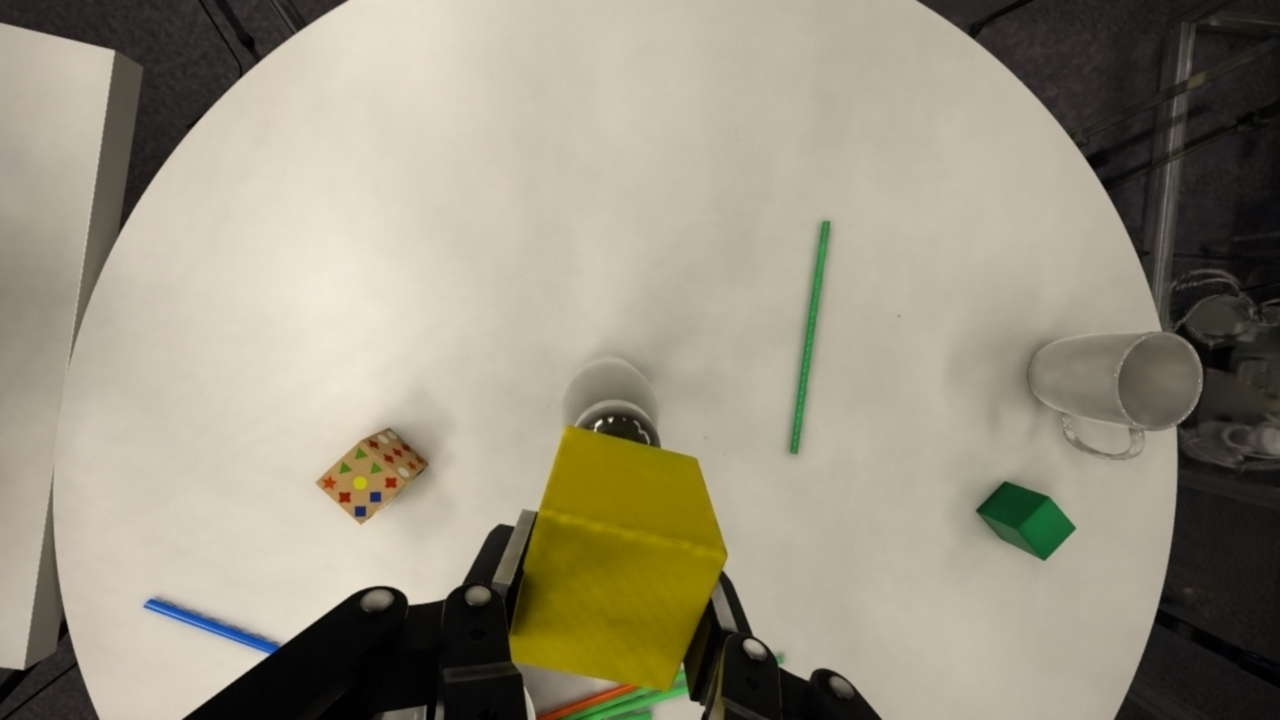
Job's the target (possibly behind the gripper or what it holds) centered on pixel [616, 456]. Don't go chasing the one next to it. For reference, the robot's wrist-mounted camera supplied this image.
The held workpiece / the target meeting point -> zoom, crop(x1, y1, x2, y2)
crop(460, 370, 780, 690)
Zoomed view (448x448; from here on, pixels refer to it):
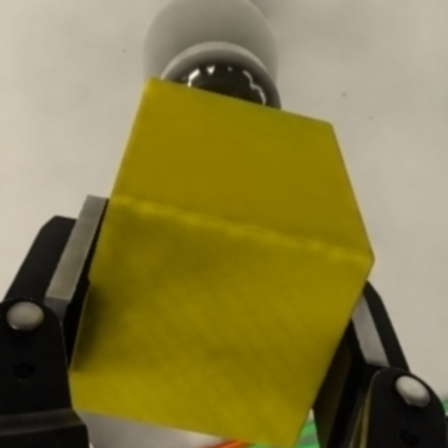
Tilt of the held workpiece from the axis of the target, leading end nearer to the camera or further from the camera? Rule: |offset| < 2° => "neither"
Nearer
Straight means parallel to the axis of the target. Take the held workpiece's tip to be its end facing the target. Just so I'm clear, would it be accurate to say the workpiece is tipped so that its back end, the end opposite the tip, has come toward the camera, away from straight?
No
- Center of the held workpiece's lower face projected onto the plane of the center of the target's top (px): (213, 143)
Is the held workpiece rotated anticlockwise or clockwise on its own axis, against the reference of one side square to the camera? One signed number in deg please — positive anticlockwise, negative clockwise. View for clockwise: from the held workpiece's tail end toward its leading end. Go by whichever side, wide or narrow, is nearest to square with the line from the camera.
-13.7
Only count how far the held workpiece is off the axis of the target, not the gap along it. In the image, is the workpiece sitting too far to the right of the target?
No
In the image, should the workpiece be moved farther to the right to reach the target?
Yes
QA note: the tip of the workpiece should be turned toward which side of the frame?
Left
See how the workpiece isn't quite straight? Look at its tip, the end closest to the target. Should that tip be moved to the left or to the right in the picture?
Left
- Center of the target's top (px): (218, 121)
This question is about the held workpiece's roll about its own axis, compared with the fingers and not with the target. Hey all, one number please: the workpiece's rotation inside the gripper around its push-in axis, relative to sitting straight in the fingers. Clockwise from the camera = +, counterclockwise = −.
1.7°
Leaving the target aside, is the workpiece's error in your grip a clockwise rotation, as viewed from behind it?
Yes
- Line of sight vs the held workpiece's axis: 33.9°
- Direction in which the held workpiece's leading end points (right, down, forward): [-0.03, -0.28, 0.96]
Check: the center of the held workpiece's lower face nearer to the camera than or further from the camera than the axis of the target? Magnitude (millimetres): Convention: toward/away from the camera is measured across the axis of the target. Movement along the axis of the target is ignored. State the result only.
6.7 mm further
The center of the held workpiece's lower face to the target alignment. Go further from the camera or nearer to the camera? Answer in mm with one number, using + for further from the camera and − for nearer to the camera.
-6.7
